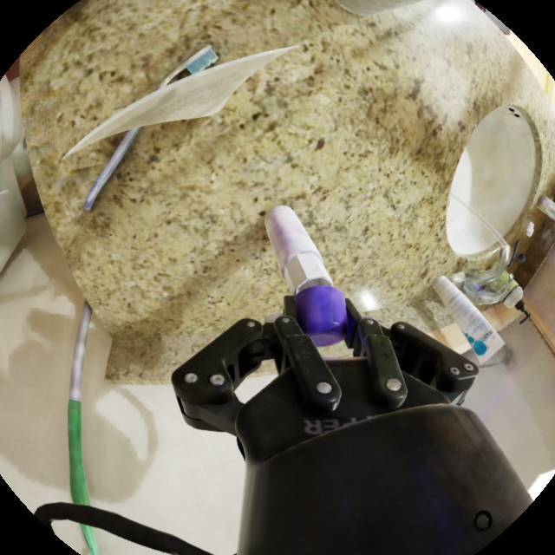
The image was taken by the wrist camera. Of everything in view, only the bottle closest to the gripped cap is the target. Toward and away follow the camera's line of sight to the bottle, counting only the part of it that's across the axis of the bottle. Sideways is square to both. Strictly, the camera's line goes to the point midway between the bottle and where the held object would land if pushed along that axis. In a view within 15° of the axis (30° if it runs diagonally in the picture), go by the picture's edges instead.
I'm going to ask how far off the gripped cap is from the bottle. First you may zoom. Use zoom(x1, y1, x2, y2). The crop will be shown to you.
zoom(280, 260, 390, 370)
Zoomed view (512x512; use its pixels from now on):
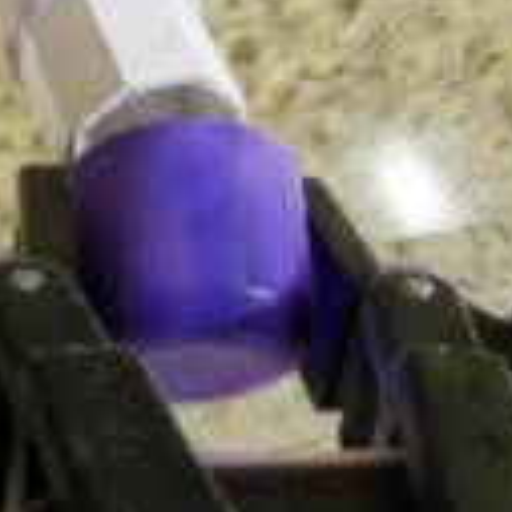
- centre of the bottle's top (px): [155, 150]
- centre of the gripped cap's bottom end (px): [179, 178]
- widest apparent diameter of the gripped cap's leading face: 238 px
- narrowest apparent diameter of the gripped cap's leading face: 120 px
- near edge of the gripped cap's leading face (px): [147, 116]
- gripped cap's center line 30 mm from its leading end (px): [193, 364]
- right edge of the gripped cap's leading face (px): [296, 156]
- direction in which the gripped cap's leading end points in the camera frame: [0.02, -0.81, 0.58]
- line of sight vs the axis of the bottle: 51 degrees
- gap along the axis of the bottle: 6 mm
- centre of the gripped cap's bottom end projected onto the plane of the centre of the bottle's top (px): [165, 149]

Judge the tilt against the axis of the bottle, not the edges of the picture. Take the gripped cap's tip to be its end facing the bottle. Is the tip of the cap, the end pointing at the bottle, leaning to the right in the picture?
Yes

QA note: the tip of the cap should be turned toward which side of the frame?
Left

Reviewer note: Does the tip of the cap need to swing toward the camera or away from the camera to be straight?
The tip needs to swing 6° away from the camera.

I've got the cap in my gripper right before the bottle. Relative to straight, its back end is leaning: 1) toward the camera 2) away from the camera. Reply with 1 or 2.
2

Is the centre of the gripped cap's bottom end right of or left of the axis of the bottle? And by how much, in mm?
right, 1 mm

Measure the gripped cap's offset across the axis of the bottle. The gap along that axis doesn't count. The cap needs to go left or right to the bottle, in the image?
Left
